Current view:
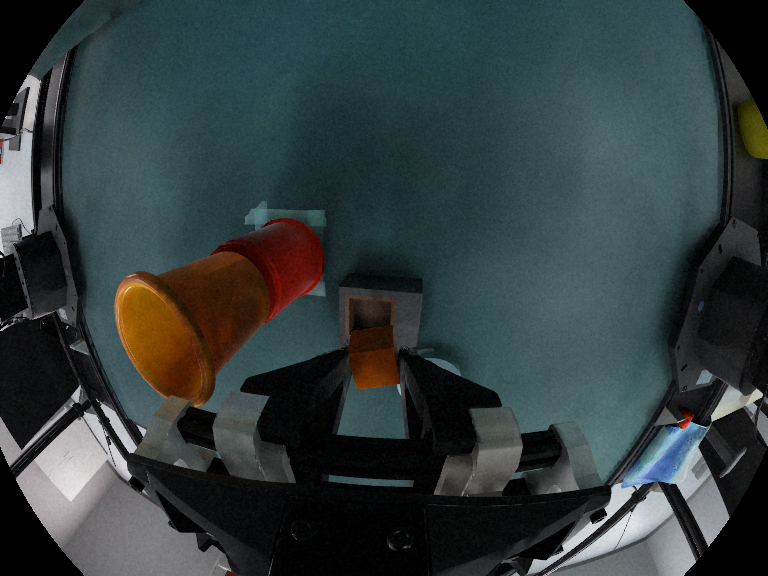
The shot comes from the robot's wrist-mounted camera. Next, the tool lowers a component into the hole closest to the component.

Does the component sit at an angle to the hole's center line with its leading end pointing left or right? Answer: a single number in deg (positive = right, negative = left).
-6.3
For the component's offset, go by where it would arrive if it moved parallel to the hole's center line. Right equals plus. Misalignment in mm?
8.7 mm
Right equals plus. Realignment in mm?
-8.7 mm
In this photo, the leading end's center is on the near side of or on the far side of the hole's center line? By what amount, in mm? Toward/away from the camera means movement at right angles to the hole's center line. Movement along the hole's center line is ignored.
Far side, 4.0 mm
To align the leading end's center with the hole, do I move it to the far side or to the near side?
Near side
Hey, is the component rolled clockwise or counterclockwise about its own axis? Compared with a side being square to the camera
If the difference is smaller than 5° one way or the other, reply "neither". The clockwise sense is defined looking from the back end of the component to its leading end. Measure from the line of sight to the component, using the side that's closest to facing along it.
Counterclockwise
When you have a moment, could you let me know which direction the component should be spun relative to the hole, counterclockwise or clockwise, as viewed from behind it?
Clockwise
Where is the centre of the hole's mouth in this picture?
(369, 319)
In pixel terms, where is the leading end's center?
(375, 345)
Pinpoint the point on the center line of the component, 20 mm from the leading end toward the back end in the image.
(374, 364)
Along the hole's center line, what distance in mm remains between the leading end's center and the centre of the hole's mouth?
21.9 mm
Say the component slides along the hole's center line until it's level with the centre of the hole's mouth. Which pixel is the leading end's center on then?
(380, 328)
